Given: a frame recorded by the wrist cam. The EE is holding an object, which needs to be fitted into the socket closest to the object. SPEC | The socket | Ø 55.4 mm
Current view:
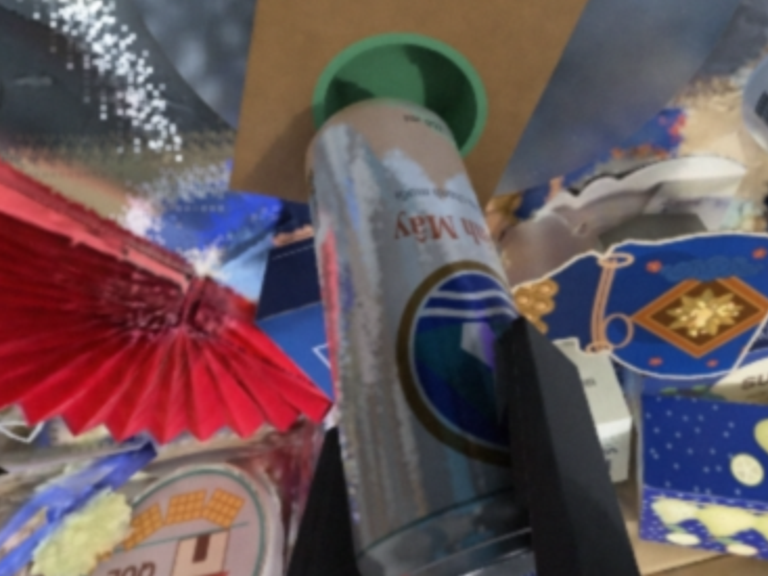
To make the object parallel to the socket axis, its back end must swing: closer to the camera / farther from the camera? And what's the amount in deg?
10° closer

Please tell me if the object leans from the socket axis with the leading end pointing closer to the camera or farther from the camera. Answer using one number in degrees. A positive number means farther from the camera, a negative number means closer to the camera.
-10

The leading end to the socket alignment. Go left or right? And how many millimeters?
8.6 mm right

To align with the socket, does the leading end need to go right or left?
right

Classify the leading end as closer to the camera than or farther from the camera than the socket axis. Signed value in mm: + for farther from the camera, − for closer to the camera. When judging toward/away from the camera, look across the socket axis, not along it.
9.8

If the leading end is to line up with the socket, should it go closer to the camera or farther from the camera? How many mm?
9.8 mm closer

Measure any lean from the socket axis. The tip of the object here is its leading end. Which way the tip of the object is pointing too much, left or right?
It points too much to the left.

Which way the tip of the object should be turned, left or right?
It should be turned to the right.
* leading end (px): [378, 145]
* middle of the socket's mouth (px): [401, 114]
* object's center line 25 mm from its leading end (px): [391, 197]
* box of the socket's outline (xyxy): [323, 43, 477, 174]
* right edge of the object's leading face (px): [441, 137]
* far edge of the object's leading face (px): [378, 188]
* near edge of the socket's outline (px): [401, 43]
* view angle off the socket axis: 32°
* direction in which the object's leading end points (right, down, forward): [-0.29, -0.73, 0.62]
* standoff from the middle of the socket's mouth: 5.7 mm
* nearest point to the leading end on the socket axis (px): [402, 122]
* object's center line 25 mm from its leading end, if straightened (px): [378, 188]
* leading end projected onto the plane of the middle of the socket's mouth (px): [378, 136]
